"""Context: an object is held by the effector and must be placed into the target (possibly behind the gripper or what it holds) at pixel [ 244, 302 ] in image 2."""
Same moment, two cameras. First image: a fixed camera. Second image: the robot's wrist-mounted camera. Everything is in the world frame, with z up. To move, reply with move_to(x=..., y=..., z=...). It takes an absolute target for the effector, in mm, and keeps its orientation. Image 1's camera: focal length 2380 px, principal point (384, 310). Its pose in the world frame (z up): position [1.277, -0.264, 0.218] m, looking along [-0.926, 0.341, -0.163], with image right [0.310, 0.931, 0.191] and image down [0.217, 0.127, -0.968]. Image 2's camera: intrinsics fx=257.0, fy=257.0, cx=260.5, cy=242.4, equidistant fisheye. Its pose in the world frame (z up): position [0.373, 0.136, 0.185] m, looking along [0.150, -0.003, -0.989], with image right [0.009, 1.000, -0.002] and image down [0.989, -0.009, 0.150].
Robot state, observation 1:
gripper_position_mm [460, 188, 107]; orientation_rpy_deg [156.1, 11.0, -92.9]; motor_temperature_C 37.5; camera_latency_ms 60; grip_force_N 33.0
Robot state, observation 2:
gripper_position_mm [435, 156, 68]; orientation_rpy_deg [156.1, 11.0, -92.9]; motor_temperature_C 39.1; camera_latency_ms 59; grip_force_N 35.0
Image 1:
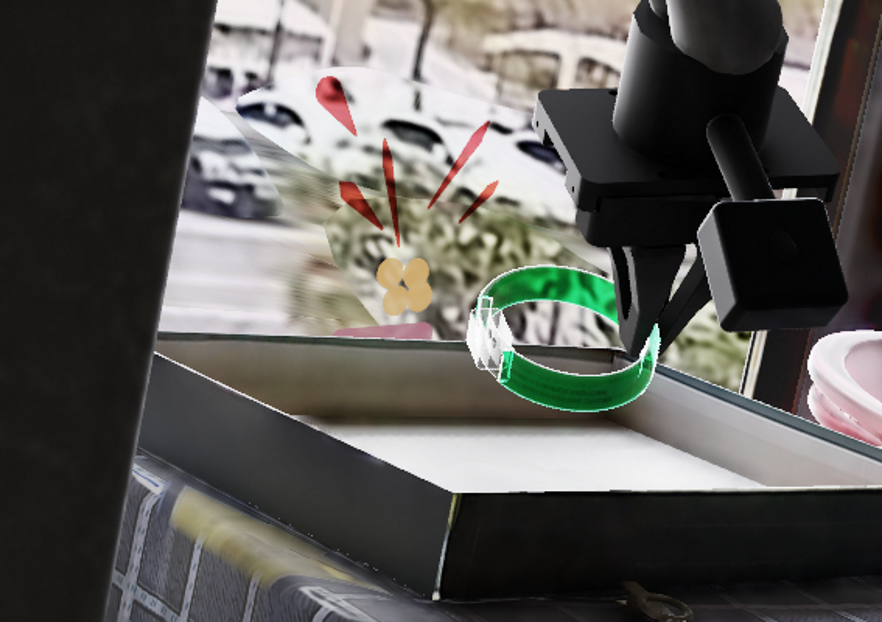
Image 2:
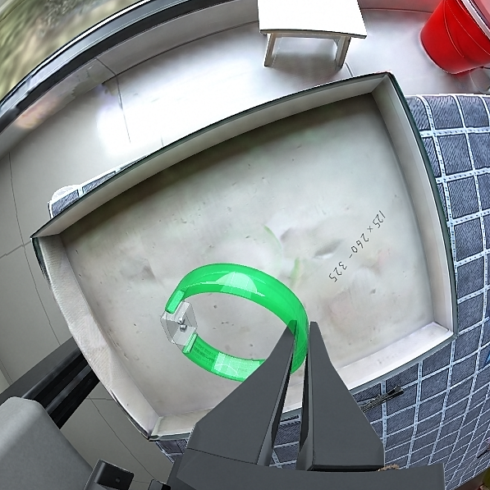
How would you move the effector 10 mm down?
move_to(x=435, y=156, z=58)
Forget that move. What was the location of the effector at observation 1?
[460, 188, 107]
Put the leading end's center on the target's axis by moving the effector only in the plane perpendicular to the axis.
move_to(x=433, y=157, z=68)
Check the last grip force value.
35.0 N
